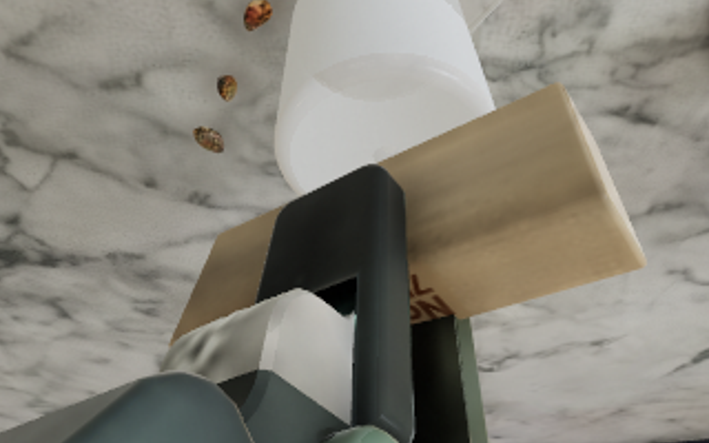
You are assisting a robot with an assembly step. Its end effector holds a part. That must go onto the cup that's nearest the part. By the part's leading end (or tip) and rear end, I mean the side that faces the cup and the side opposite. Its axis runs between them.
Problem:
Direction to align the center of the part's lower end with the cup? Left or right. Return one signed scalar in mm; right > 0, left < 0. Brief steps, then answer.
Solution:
Leading end at (383, 192), cup at (387, 158)
Gap along the axis ≈ 6.1 mm
Pushed straight on, it lands at (381, 169)
Its miss has a component of 6.6 px left
Scale that way ≈ 5.11 px/mm
Offset = 6.6 / 5.11 = 1.3 mm
Answer: +1.3

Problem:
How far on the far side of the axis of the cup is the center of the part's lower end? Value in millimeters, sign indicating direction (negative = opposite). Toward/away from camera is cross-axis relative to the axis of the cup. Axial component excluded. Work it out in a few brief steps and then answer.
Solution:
Leading end at (383, 192), cup at (387, 158)
Gap along the axis ≈ 6.1 mm
Pushed straight on, it lands at (381, 169)
Its miss has a component of 10.3 px away from the camera
Scale that way ≈ 3.62 px/mm
Offset = 10.3 / 3.62 = 2.8 mm
Answer: +2.8

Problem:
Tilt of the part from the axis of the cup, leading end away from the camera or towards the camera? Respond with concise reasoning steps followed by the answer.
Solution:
If it were straight, the part would be seen about 49° from end-on
It's seen about 45° from end-on
Its rear end leans 49 - 45 = 4° towards the camera, so its leading end points away from the camera
Answer: Away

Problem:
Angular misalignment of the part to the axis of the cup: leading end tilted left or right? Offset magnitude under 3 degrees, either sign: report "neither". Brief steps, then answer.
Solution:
Leading end at (383, 192)
10 mm back along its center line: (378, 235)
If it were straight, that would be at (386, 237)
The difference has a component of 7.3 px left
At about 5.83 px/mm, that's 7.3 / 5.83 = 1.3 mm
Its rear end leans asin(1.3 / 10) = 7° that way, so its leading end points right
Answer: Right

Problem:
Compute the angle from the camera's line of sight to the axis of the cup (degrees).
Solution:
45 degrees

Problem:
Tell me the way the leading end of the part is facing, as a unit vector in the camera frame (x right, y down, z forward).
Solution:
[0.10, -0.55, 0.83]
